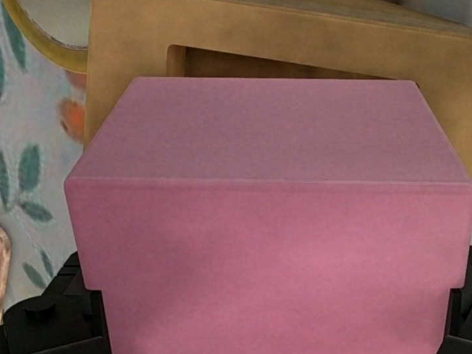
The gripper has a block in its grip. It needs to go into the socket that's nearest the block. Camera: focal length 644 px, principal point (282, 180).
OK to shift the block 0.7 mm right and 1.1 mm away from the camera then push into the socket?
No. Tilt the block's rear end 10° toward the camera, pivoting on its leading end. Turn it 8° clockwise, as seen from its rear end. Then make that move, and guide it straight in.
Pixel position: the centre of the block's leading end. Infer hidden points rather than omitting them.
(277, 196)
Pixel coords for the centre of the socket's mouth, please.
(280, 182)
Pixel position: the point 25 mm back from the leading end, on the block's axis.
(276, 247)
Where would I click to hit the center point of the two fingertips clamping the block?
(277, 262)
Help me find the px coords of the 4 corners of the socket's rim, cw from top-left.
(169, 43), (426, 82), (378, 304), (148, 273)
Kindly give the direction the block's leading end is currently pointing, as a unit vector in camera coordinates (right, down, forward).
[0.00, -0.47, 0.88]
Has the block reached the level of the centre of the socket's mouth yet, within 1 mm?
no
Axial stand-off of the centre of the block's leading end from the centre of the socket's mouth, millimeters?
16.2 mm
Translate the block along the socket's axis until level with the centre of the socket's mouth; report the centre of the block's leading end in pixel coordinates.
(278, 178)
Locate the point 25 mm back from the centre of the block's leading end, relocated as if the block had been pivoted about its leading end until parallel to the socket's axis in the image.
(275, 232)
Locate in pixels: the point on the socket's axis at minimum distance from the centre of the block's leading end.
(279, 200)
